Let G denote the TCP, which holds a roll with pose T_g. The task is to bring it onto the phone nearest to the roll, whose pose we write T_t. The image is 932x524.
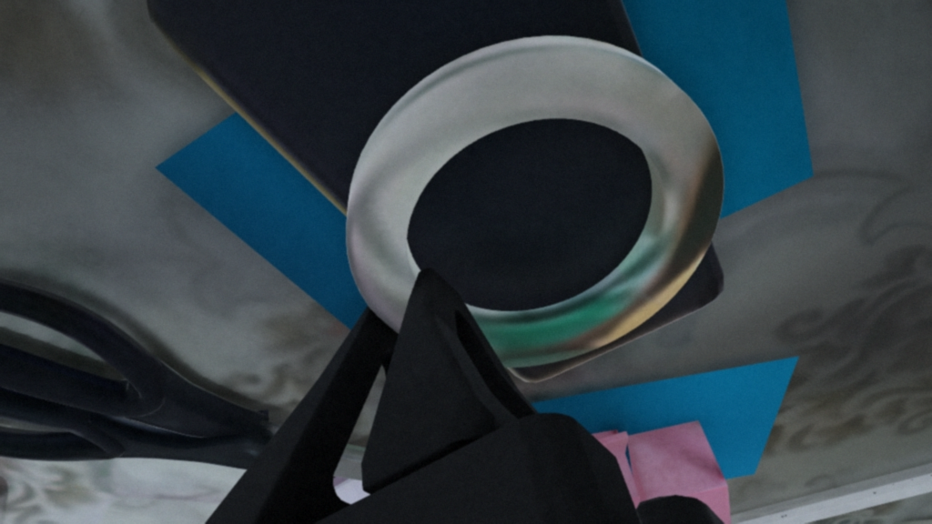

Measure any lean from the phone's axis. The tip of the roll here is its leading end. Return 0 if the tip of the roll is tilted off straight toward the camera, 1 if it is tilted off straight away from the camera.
1
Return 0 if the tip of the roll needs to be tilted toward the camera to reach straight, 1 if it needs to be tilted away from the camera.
0
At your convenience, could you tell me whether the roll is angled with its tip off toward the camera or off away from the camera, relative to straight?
Away
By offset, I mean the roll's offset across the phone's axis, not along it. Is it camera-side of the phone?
No.
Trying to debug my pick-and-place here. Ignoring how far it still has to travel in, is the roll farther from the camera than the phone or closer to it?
Farther
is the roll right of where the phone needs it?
yes
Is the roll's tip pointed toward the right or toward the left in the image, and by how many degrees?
Toward the left, 2.5°
